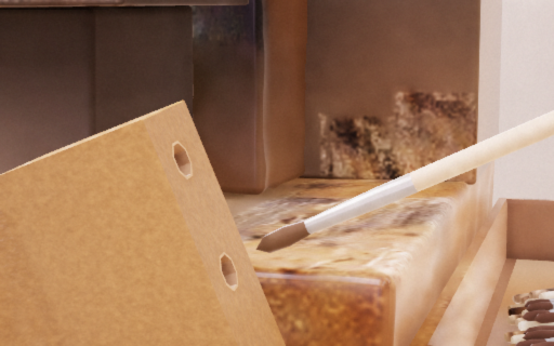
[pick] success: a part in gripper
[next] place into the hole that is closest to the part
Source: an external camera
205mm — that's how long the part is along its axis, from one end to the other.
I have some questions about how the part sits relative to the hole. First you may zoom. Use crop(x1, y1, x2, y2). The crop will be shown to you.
crop(200, 190, 330, 320)
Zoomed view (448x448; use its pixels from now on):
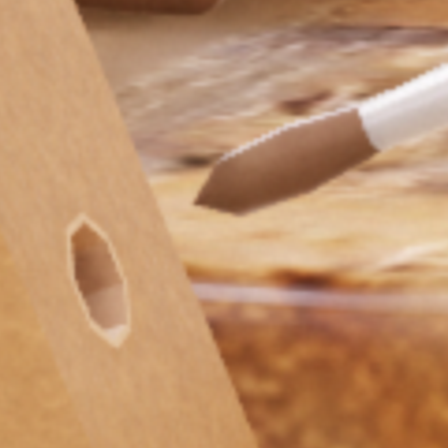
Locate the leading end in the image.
(191, 204)
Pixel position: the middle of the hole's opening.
(99, 280)
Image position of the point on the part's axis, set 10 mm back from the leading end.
(290, 162)
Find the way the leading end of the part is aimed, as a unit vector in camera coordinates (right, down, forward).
[-0.87, 0.39, 0.29]
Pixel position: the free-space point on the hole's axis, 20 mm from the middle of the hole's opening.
(302, 213)
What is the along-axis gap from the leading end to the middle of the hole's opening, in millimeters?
9.6
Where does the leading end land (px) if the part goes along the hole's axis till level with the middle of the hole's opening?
(95, 236)
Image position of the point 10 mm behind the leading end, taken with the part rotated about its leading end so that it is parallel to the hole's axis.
(293, 170)
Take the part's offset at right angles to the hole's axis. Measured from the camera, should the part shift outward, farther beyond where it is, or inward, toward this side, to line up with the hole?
Inward
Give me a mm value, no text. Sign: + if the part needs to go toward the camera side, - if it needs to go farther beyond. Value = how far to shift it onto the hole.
2.4
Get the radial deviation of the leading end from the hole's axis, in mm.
4.5
